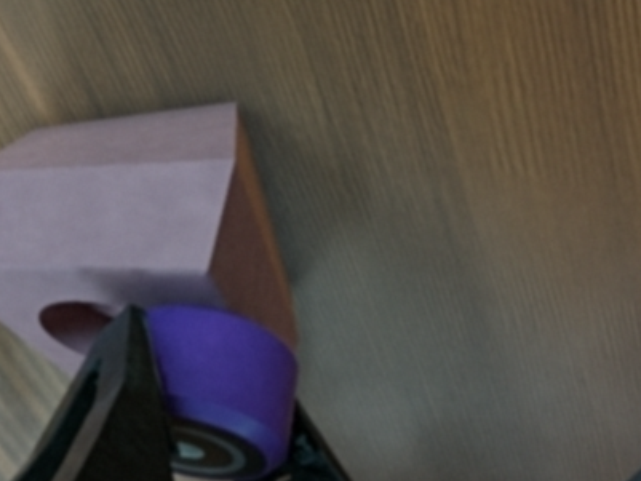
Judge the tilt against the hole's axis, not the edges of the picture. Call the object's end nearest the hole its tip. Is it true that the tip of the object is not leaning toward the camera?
Yes
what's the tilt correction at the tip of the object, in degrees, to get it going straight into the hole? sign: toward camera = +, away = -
+7°
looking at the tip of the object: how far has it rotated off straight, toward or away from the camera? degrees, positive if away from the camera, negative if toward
+7°
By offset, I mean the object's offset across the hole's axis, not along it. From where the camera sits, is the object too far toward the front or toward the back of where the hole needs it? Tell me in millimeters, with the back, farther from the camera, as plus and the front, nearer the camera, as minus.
-19 mm
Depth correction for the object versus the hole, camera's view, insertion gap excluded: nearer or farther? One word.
farther
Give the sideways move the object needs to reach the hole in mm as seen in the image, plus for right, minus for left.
-23 mm
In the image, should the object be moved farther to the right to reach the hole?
No
